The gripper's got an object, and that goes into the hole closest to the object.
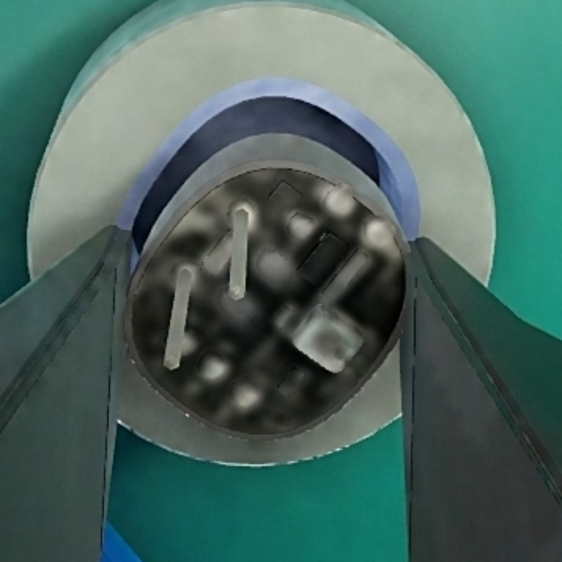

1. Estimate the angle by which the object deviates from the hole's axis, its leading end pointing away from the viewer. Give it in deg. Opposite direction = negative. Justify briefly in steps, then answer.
If it were straight, the object would be seen about 19° from end-on
It's seen about 25° from end-on
Its tail end leans 25 - 19 = 6° away from the viewer, so its leading end points toward the viewer
Final answer: -6
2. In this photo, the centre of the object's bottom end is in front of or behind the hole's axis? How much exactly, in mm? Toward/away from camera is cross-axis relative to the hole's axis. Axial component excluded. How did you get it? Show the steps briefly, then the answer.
Leading end at (269, 255), hole at (266, 236)
Gap along the axis ≈ 4.1 mm
Pushed straight in, it lands at (265, 242)
Its miss has a component of 5.7 px away from the viewer
Scale that way ≈ 9.34 px/mm
Offset = 5.7 / 9.34 = 0.6 mm
Final answer: Behind, 0.6 mm
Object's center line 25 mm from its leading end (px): (268, 387)
